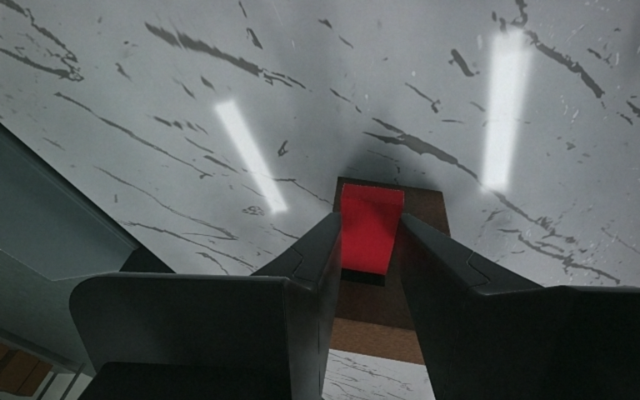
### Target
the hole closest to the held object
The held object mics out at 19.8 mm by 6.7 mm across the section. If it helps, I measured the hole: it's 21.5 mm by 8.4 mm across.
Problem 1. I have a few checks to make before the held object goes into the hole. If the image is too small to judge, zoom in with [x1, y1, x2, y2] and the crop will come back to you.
[280, 140, 440, 300]
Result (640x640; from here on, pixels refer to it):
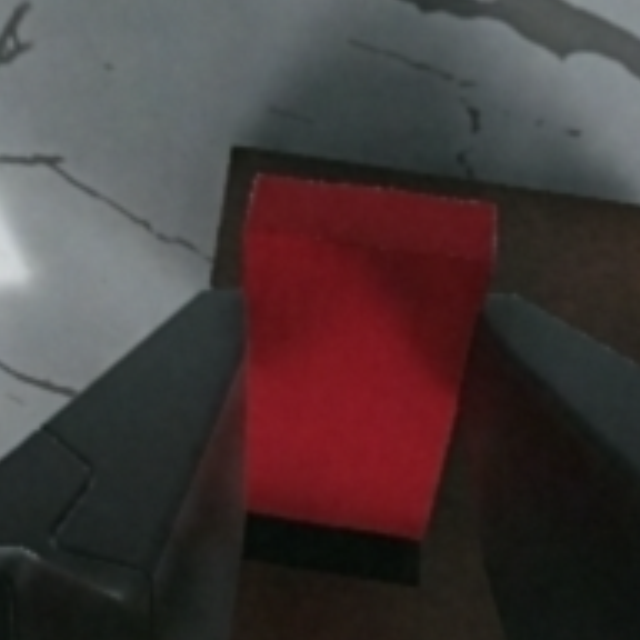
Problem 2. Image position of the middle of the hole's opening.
(320, 537)
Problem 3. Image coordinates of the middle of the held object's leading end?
(331, 499)
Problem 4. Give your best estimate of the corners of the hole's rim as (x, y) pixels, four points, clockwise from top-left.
(226, 489), (419, 520), (419, 588), (218, 555)
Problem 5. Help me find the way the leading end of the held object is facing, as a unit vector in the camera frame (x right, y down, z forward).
[0.03, 0.67, 0.74]
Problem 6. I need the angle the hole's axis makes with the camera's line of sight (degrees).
34°
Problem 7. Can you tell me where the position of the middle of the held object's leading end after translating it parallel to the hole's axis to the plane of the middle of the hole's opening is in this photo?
(321, 532)
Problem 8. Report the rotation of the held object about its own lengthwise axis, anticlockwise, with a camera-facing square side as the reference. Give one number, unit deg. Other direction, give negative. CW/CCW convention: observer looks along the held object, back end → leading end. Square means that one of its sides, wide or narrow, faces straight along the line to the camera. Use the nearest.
0
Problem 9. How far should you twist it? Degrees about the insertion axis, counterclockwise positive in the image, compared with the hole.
+3
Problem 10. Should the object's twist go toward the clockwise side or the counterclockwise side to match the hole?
counterclockwise
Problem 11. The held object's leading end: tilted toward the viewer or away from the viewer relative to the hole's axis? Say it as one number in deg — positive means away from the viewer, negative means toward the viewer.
4
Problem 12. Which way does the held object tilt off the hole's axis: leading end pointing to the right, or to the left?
right
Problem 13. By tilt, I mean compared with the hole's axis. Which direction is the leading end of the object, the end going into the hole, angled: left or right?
right
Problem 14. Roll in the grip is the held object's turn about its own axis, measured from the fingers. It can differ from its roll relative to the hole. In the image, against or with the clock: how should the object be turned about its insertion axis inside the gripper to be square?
against the clock
